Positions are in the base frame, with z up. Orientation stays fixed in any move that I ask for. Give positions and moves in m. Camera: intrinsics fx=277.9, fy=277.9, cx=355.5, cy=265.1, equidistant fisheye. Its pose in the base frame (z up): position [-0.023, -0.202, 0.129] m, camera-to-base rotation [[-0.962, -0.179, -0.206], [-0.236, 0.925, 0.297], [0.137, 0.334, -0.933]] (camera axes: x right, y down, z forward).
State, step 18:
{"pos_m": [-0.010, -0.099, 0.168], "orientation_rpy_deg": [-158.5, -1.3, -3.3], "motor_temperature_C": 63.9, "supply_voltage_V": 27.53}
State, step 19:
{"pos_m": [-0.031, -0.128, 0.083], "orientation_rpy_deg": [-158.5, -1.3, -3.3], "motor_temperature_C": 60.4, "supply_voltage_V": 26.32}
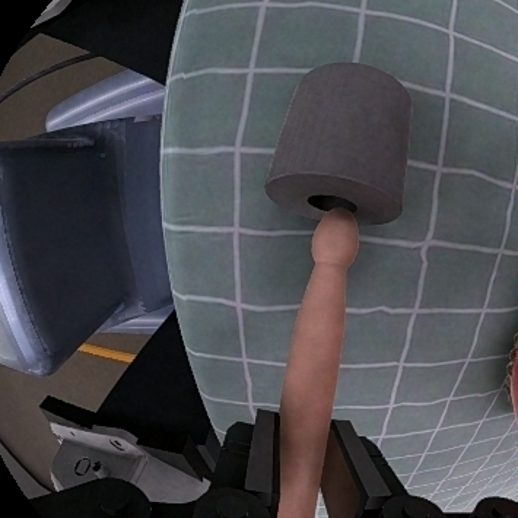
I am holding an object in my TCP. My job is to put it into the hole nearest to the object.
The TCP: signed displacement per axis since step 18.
[-0.021, -0.029, -0.085]
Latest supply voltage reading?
26.32 V
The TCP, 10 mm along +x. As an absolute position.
[-0.021, -0.128, 0.083]
